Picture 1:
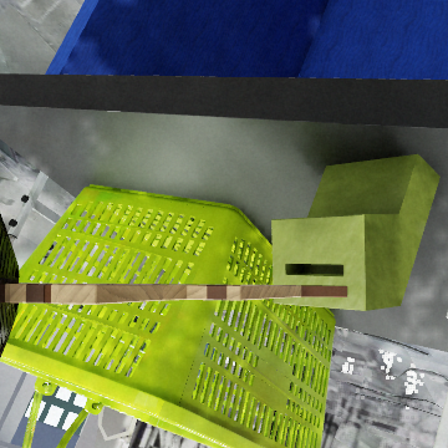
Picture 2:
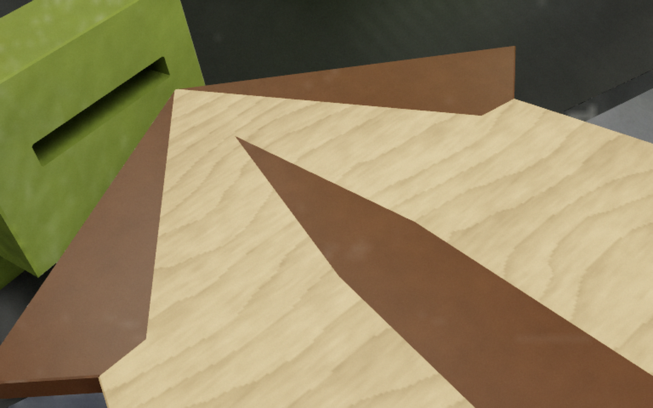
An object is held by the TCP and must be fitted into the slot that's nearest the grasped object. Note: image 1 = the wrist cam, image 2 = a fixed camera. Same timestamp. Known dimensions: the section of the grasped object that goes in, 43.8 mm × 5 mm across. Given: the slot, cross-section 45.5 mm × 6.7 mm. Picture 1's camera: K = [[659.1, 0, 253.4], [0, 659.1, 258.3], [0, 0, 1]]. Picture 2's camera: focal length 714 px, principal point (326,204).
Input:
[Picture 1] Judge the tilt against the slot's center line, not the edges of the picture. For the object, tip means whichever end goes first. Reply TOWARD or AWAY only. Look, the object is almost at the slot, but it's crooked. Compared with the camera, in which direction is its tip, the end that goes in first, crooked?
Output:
AWAY
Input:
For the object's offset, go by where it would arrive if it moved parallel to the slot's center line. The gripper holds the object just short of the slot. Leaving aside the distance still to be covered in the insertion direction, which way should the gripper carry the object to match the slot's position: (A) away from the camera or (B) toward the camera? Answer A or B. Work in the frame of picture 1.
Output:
B
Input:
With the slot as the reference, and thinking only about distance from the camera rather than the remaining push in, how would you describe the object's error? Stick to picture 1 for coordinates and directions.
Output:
Further from the camera than the target
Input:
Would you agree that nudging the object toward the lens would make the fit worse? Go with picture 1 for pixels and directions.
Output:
No
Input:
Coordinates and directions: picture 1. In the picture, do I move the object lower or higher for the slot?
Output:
Move it higher in the picture.
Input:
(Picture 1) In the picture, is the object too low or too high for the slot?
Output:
It's too low in the picture.
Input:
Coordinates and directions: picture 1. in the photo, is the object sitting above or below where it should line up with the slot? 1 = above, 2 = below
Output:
2
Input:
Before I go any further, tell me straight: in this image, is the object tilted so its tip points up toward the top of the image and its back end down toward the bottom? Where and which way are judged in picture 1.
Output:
No
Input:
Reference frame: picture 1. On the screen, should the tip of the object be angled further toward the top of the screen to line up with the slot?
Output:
Yes
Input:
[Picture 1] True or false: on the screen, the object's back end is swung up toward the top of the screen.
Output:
True
